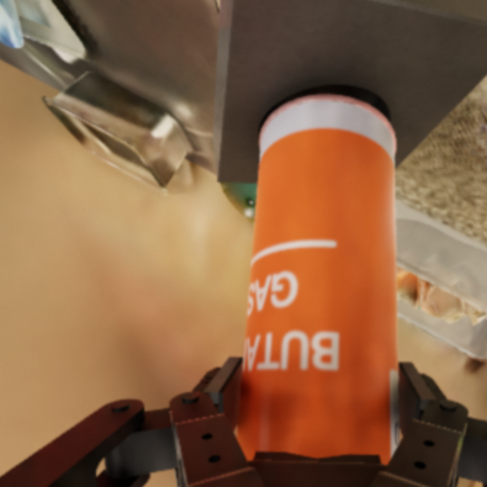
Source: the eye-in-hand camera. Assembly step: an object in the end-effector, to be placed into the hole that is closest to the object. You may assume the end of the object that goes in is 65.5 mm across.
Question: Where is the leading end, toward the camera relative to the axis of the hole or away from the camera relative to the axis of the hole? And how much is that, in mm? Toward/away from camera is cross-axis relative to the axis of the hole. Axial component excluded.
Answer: Toward, 5 mm
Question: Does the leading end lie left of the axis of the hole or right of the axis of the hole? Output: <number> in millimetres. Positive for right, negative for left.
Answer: 1
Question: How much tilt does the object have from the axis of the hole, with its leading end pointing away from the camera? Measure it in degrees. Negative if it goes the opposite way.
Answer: 8.7
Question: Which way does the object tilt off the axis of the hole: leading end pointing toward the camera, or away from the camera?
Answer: Away
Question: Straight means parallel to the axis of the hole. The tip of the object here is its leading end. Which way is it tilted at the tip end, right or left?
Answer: right
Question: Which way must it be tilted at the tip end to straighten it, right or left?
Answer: left
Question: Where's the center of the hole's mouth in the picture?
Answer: (324, 134)
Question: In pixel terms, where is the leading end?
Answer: (327, 148)
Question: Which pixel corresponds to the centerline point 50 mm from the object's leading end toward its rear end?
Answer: (324, 243)
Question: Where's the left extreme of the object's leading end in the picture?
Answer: (262, 151)
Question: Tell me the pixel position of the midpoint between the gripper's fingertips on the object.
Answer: (320, 381)
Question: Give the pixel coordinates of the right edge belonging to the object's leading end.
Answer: (395, 145)
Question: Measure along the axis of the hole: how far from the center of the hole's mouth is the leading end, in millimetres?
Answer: 11 mm
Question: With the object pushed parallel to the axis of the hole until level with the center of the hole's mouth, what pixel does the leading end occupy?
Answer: (324, 128)
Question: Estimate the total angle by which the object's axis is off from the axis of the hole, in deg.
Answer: 12.2°
